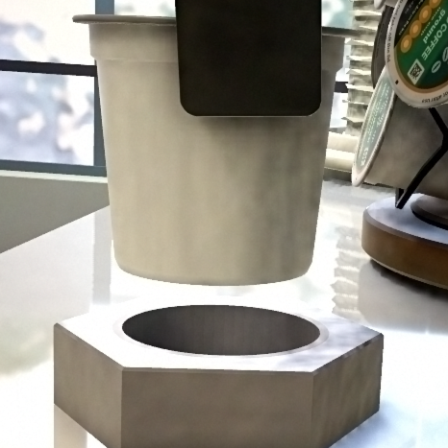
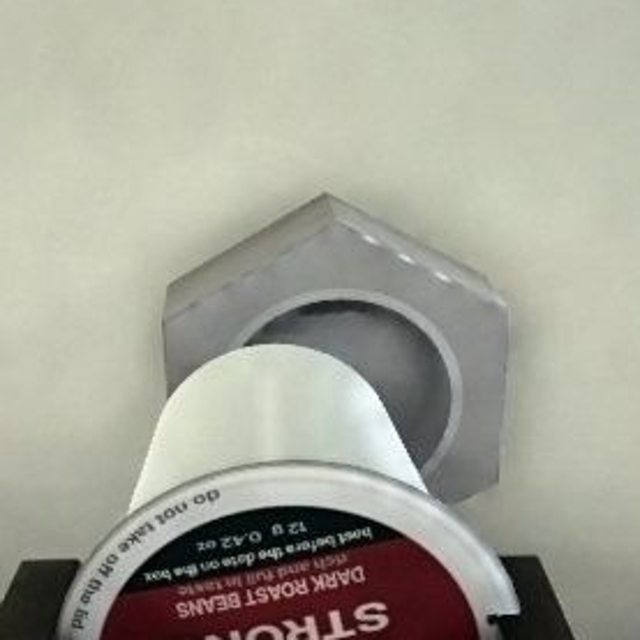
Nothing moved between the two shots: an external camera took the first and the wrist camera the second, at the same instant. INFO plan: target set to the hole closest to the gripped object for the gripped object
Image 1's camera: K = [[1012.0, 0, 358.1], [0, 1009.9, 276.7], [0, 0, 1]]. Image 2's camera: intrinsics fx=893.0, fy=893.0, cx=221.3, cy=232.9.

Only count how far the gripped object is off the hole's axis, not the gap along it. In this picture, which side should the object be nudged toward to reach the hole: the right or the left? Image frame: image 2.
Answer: It should be nudged toward the right.
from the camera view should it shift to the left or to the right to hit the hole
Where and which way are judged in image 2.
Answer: to the right
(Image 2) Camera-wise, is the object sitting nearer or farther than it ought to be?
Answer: nearer
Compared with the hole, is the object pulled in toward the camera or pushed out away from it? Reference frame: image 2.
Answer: Pulled in
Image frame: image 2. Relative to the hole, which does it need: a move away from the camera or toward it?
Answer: away
